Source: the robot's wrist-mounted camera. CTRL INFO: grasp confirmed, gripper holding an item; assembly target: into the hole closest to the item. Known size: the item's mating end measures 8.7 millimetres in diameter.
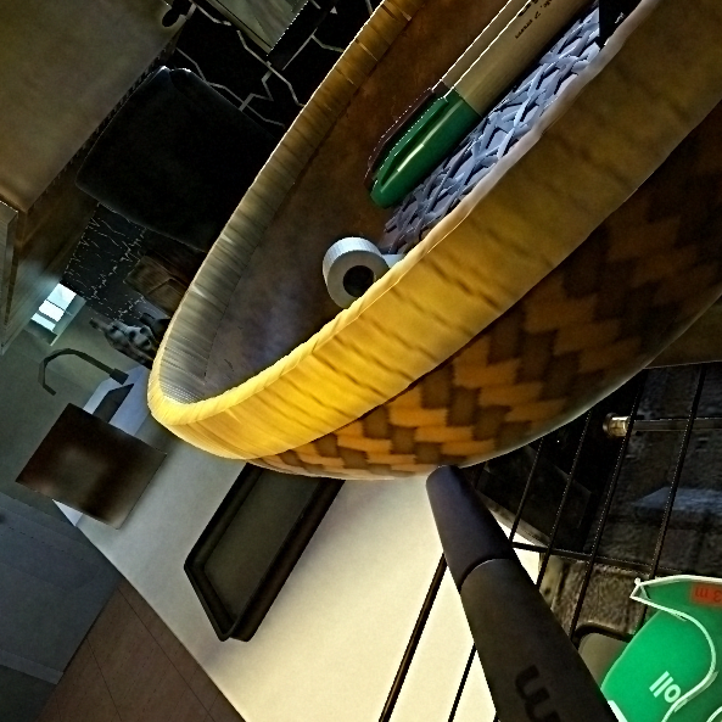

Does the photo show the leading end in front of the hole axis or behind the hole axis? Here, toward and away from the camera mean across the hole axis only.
behind
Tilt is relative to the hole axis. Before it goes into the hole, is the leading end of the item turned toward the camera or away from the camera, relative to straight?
toward
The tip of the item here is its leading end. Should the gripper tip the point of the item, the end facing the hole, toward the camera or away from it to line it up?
Away from it
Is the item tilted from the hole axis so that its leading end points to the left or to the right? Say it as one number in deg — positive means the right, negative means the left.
-1
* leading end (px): x=445, y=482
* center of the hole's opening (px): x=359, y=281
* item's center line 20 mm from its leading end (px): x=481, y=560
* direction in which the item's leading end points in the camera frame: [-0.26, -0.39, 0.88]
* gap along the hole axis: 106 mm
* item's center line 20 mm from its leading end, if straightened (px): x=478, y=557
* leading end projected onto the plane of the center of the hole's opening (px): x=363, y=293
